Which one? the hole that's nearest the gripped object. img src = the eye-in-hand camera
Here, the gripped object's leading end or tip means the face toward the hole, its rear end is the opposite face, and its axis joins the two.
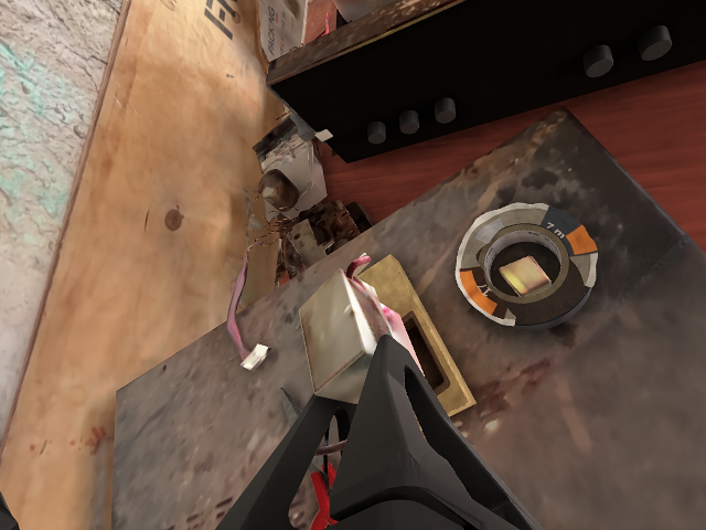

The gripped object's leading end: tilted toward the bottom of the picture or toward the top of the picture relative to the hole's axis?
down

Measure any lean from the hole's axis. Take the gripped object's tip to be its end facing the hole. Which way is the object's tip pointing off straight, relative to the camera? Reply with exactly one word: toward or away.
toward

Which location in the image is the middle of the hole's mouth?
(410, 360)

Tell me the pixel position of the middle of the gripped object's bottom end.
(395, 357)

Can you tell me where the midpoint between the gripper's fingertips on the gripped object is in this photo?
(366, 361)

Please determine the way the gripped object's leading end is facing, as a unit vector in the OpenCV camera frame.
[0.64, 0.37, 0.67]

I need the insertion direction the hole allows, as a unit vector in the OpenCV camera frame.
[0.48, 0.31, 0.82]

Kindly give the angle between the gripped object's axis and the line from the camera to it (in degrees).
36 deg

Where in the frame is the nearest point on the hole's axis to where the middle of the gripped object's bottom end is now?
(396, 356)

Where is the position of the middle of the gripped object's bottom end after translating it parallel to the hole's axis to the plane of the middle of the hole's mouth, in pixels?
(409, 360)

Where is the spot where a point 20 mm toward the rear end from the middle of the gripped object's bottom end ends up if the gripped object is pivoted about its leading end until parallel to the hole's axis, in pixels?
(378, 351)
